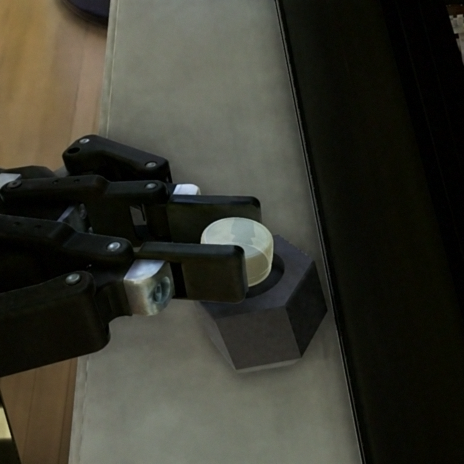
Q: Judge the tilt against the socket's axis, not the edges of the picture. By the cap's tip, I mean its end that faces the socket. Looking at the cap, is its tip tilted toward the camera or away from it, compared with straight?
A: away
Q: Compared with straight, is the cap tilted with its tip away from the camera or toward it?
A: It's tilted with its tip away from the camera.
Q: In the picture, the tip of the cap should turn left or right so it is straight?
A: right
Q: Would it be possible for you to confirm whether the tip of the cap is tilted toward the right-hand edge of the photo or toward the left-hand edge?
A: It is tilted toward the left-hand edge.
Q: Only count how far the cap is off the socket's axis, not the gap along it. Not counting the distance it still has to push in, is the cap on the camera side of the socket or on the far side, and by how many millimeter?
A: On the camera side, 2 mm.
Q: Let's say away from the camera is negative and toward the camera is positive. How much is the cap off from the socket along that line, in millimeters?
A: +2 mm
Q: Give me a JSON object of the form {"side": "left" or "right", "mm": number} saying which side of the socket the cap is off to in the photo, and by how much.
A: {"side": "left", "mm": 4}
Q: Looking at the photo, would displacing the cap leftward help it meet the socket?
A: No
